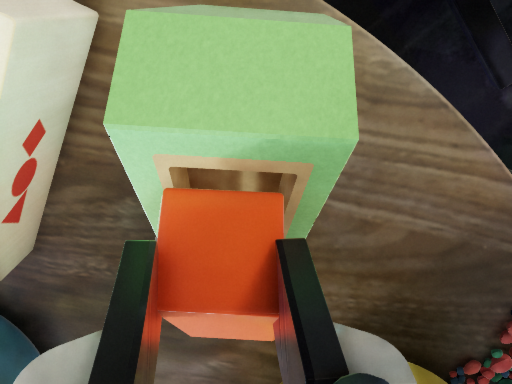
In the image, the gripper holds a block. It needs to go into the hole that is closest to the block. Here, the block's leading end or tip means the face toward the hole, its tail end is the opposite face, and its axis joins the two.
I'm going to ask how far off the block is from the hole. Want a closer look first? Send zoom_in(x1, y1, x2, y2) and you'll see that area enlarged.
zoom_in(90, 100, 320, 330)
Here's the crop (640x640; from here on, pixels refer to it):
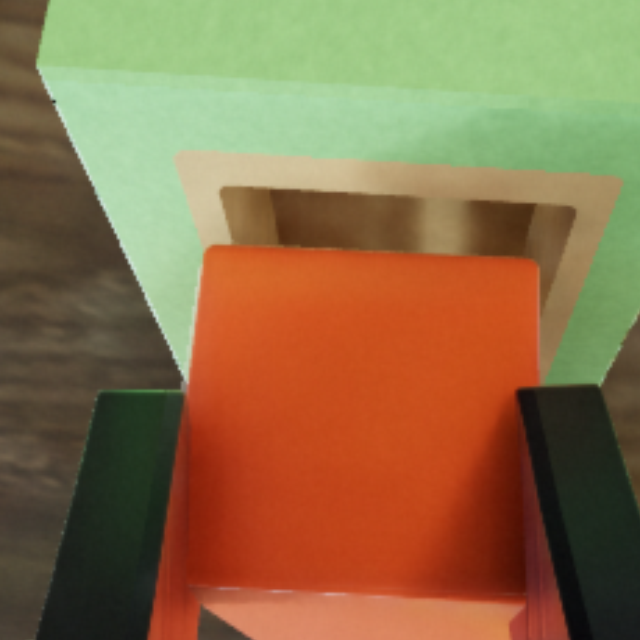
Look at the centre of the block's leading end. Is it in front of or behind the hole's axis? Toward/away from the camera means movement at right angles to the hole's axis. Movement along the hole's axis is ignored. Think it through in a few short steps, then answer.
Leading end at [392, 358], hole at [395, 321]
Gap along the axis ≈ 2.9 mm
Pushed straight in, it lands at [393, 333]
Its miss has a component of 11.5 px away from the viewer
Scale that way ≈ 3.22 px/mm
Offset = 11.5 / 3.22 = 3.6 mm
So: behind
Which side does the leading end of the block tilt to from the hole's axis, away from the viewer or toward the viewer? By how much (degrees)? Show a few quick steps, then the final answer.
If it were straight, the block would be seen about 71° from end-on
It's seen about 72° from end-on
Its tail end leans 72 - 71 = 1° away from the viewer, so its leading end points toward the viewer
So: 1° toward
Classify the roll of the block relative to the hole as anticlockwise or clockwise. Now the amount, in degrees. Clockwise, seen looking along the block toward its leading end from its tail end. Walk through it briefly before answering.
Across its leading end, its midline runs from [258, 352] to [527, 365]
Matched to the hole, that would run from [257, 348] to [526, 368]
So it's rolled about 4° anticlockwise
So: 4° anticlockwise
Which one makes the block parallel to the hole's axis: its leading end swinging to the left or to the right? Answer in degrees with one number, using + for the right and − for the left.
-1
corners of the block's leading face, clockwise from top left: [202, 239], [541, 254], [518, 437], [295, 426]
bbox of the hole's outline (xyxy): [216, 184, 579, 410]
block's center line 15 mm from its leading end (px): [381, 496]
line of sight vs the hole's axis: 69°
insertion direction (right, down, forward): [0.03, -0.91, 0.40]
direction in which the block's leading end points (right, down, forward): [0.05, -0.92, 0.40]
